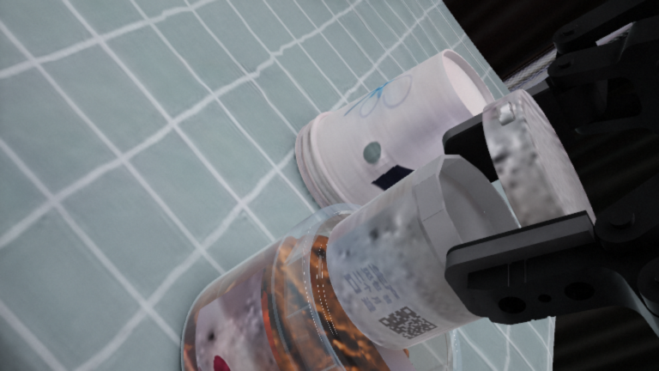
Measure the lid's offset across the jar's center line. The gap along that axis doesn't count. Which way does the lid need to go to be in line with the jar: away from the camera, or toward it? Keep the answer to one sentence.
It needs to go away from the camera.
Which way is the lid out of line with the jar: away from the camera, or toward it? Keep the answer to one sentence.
It is out of line toward the camera.
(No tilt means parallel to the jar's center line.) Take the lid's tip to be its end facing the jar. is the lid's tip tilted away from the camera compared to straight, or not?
no
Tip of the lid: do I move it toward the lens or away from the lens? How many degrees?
Away from the lens, 5.7°
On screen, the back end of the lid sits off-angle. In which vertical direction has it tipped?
Down
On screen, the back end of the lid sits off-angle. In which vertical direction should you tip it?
Up
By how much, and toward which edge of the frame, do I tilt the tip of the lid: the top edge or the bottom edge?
6.0° toward the bottom edge
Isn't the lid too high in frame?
Yes
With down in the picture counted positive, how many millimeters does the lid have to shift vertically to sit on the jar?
2.2 mm
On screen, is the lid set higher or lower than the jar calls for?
higher
